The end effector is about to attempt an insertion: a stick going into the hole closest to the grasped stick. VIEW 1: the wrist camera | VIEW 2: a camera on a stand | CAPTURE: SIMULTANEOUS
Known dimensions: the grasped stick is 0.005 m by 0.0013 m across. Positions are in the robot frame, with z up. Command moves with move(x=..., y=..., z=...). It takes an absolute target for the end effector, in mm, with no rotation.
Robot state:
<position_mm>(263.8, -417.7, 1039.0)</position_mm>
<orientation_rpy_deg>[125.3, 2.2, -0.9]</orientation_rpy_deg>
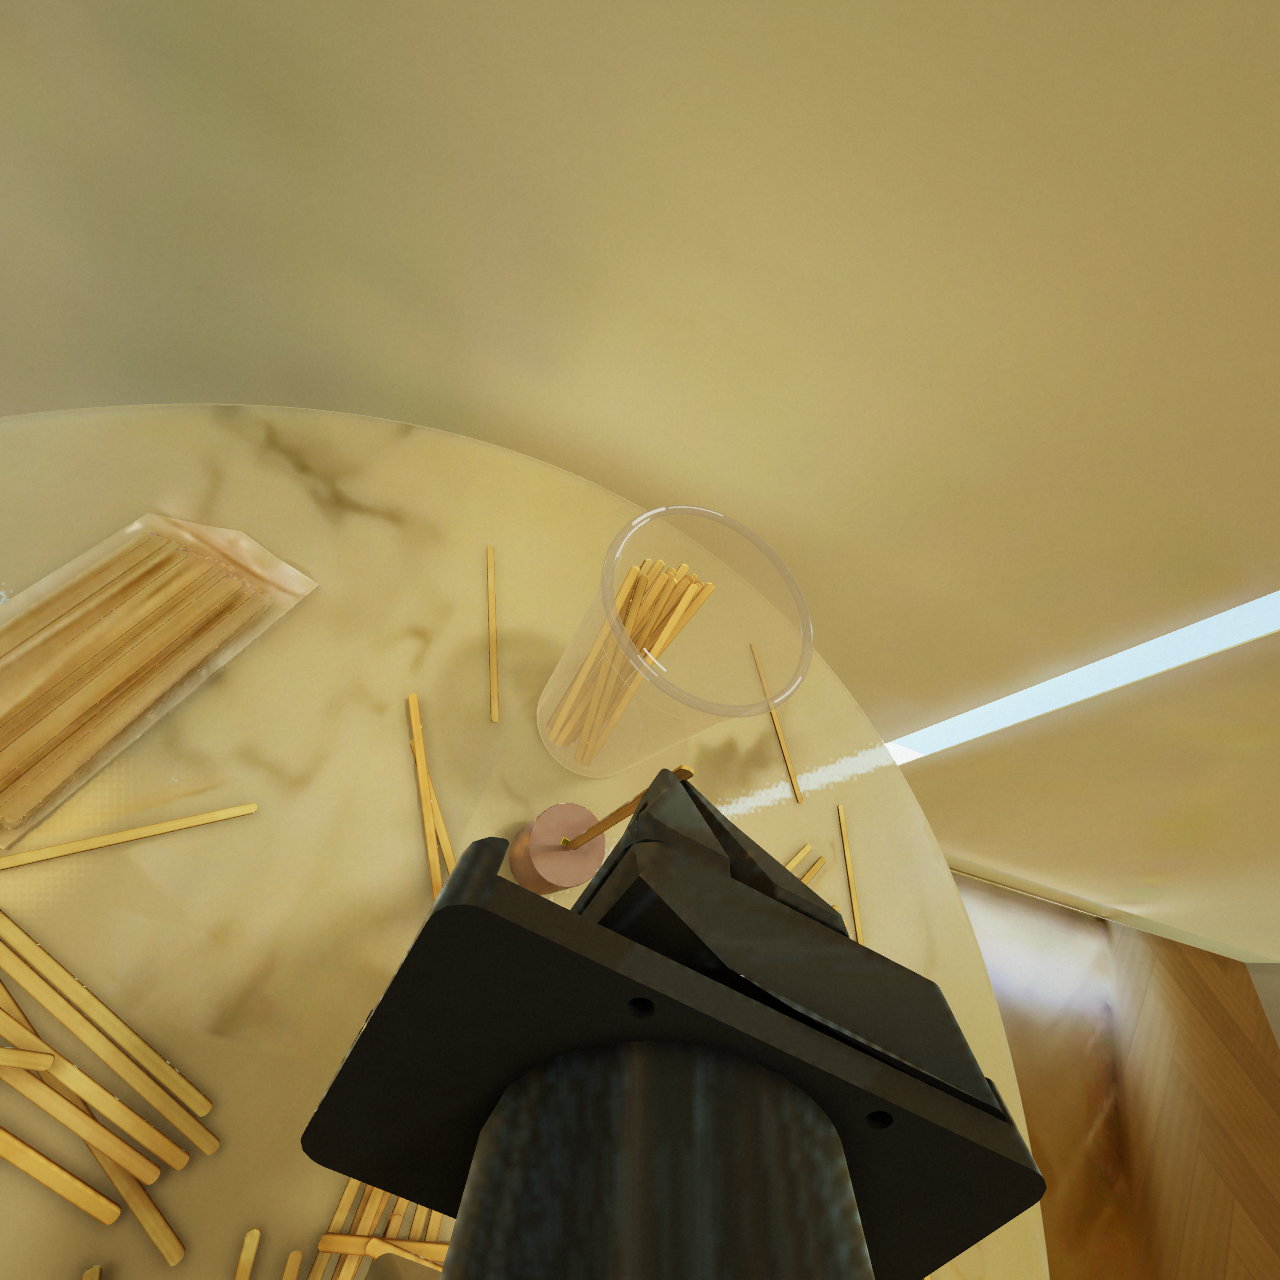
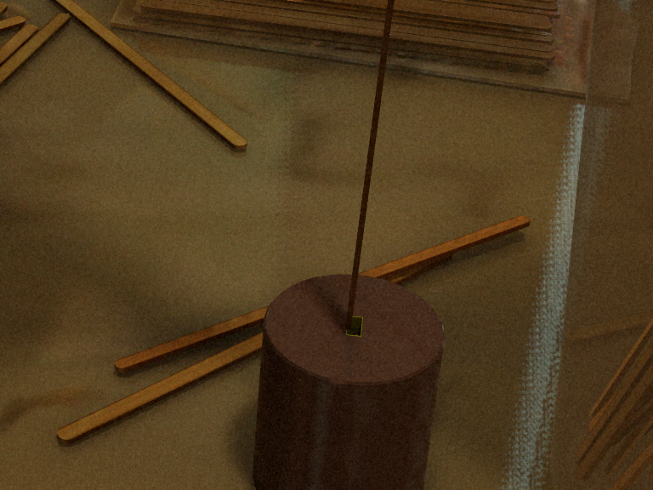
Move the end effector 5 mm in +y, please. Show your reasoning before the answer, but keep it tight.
Now at (263.8, -417.7, 1039.0)
Move by (0.0, 5.0, 0.0)
x: 263.8 + 0.0 = 263.8
y: -417.7 + 5.0 = -412.7
z: 1039.0 + 0.0 = 1039.0
=> move(x=263.8, y=-412.7, z=1039.0)
